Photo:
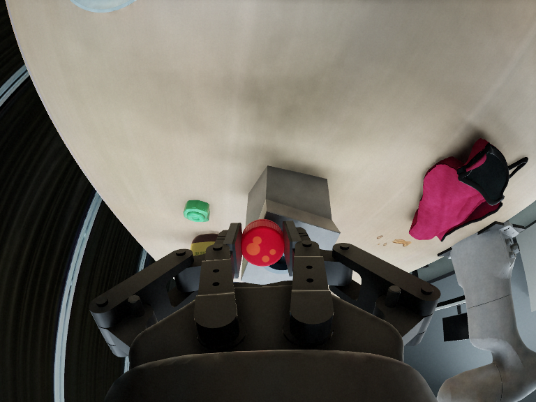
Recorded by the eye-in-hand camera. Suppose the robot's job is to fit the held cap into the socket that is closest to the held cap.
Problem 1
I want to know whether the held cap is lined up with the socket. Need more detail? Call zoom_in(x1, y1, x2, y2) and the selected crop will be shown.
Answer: zoom_in(200, 160, 340, 300)
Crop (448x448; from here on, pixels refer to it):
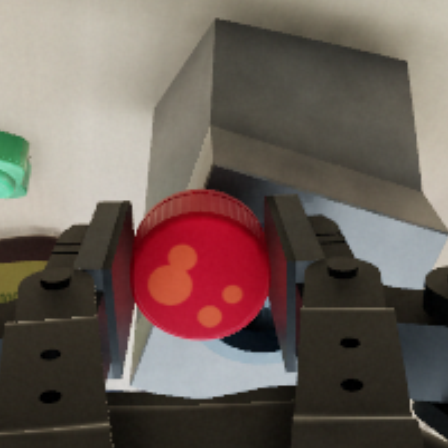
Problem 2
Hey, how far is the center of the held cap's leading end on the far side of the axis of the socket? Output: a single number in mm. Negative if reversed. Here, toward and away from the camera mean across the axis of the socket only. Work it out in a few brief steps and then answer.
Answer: Leading end at (200, 252), socket at (266, 297)
Gap along the axis ≈ 4.9 mm
Pushed straight in, it lands at (199, 241)
Its miss has a component of 63.0 px toward the camera
Scale that way ≈ 3.72 px/mm
Offset = 63.0 / 3.72 = 16.9 mm
Final answer: -16.9
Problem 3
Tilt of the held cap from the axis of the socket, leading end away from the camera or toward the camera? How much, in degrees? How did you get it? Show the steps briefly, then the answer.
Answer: If it were straight, the held cap would be seen about 29° from end-on
It's seen about 22° from end-on
Its tail end leans 29 - 22 = 7° toward the camera, so its leading end points away from the camera
Final answer: Away, 7°
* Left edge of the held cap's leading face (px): (133, 259)
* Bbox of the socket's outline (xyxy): [197, 237, 334, 352]
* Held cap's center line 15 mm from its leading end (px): (201, 279)
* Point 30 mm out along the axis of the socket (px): (280, 375)
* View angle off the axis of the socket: 33°
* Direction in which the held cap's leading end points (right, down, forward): [-0.04, -0.21, 0.98]
